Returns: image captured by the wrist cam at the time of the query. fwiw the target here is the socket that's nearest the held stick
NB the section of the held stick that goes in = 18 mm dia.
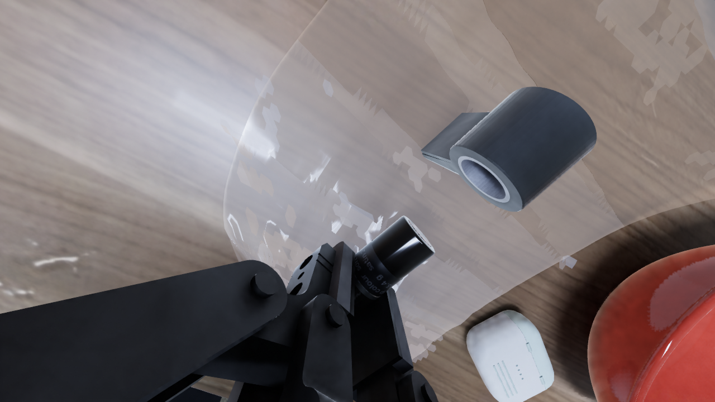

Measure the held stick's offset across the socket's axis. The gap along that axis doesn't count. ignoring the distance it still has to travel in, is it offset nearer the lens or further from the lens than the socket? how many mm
nearer the lens, 4 mm
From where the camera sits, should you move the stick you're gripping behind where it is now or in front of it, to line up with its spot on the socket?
Behind
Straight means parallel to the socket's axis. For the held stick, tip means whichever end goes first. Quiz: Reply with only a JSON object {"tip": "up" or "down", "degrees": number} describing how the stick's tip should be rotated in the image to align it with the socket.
{"tip": "up", "degrees": 2.8}
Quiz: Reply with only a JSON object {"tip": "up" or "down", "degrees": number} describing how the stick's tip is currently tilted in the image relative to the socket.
{"tip": "down", "degrees": 2.8}
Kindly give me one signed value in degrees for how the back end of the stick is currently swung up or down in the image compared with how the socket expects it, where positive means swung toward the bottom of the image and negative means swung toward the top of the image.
-2.8°
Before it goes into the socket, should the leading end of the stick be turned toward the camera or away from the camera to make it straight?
away
